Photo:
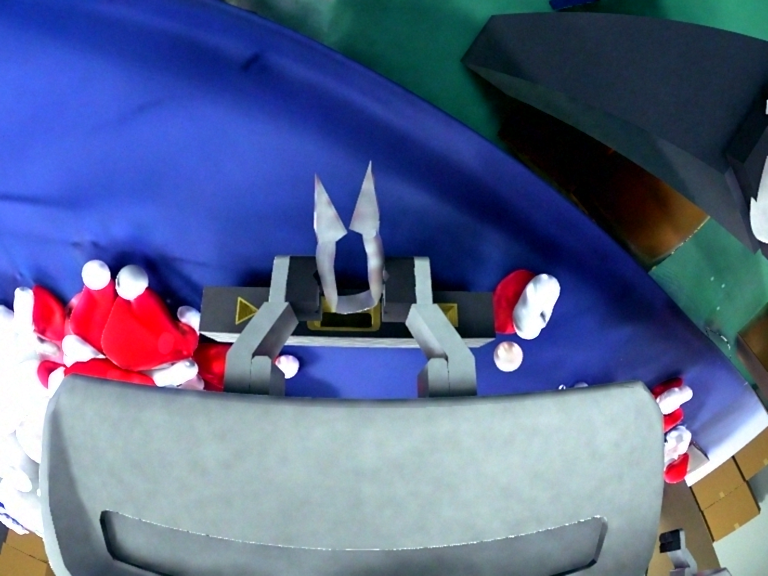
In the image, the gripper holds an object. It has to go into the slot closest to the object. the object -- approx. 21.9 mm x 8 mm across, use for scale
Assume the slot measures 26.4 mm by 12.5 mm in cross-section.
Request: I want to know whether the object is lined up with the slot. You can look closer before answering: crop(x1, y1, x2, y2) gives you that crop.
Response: crop(280, 220, 420, 360)
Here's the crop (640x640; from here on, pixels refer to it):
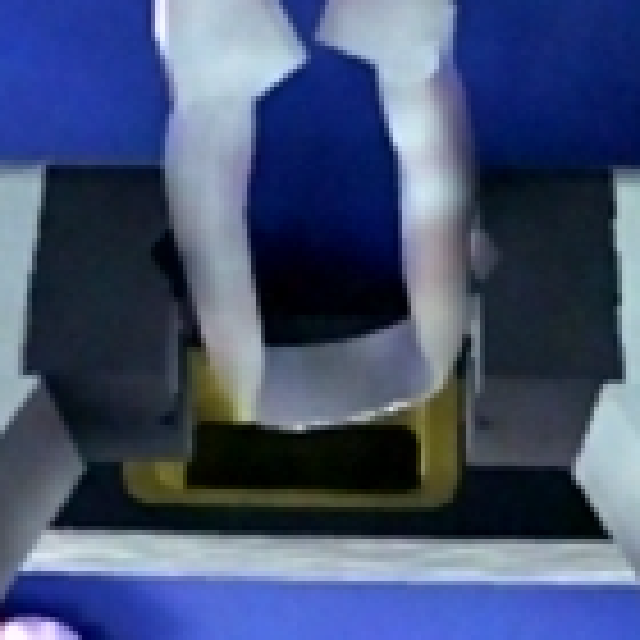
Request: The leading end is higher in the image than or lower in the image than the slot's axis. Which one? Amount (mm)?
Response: 4.0 mm higher
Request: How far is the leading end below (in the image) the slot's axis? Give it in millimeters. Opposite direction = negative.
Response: -4.0
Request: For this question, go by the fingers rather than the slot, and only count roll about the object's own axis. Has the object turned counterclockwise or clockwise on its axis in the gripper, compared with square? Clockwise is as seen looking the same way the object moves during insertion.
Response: counterclockwise
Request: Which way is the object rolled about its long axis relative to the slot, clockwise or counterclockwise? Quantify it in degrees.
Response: 11° counterclockwise
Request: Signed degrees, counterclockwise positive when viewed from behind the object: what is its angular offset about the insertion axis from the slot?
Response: +11
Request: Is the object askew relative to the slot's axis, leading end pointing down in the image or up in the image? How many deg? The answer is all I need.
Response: 1° down
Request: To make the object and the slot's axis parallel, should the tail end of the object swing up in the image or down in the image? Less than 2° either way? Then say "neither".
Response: neither
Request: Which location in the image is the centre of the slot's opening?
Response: [291, 428]
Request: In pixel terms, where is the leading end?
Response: [340, 383]
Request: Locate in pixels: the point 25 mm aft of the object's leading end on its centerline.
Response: [333, 303]
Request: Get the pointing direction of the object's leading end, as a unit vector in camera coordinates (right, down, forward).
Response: [-0.05, 0.31, 0.95]
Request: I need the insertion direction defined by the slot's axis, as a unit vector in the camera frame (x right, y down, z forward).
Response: [-0.06, 0.30, 0.95]
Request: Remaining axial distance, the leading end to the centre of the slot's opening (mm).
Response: Hard to tell from nearly end-on: about 0 to 17 mm. A side view would settle it.
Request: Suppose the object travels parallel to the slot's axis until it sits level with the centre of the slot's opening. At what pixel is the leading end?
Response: [340, 389]
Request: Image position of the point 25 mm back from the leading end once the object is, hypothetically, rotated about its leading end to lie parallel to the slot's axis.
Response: [333, 306]
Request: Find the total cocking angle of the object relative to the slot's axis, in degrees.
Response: 1
